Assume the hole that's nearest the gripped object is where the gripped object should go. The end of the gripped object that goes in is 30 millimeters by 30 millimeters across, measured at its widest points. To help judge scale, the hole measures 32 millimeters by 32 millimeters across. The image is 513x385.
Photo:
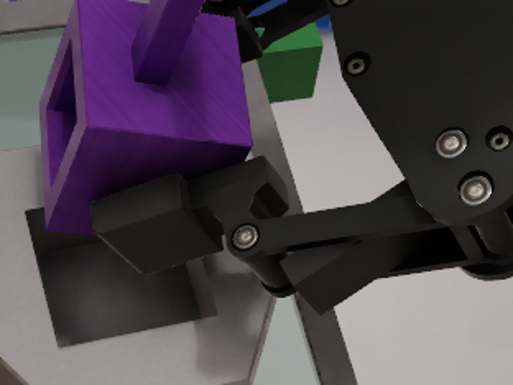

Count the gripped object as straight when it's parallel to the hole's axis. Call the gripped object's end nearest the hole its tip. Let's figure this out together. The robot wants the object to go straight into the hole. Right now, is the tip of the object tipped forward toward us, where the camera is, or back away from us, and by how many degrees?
Forward toward us, 2.9 degrees.
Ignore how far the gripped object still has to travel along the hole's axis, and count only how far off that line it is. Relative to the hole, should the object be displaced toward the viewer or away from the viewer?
Toward the viewer
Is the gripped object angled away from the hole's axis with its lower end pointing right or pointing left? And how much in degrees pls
left, 13.9°
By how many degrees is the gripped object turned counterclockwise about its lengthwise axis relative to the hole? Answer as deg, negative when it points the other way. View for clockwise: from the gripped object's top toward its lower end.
-9.3
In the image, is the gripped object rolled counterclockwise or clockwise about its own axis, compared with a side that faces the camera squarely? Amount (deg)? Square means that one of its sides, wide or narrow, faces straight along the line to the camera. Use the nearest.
counterclockwise, 22.9°
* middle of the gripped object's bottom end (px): [118, 174]
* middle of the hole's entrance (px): [121, 262]
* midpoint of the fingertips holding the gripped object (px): [120, 151]
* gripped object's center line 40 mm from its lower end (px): [174, 47]
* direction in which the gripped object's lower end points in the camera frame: [-0.42, 0.48, 0.77]
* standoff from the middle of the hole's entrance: 11.4 mm
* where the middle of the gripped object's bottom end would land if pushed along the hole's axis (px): [118, 205]
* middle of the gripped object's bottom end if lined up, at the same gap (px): [121, 234]
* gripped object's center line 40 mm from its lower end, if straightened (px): [118, 49]
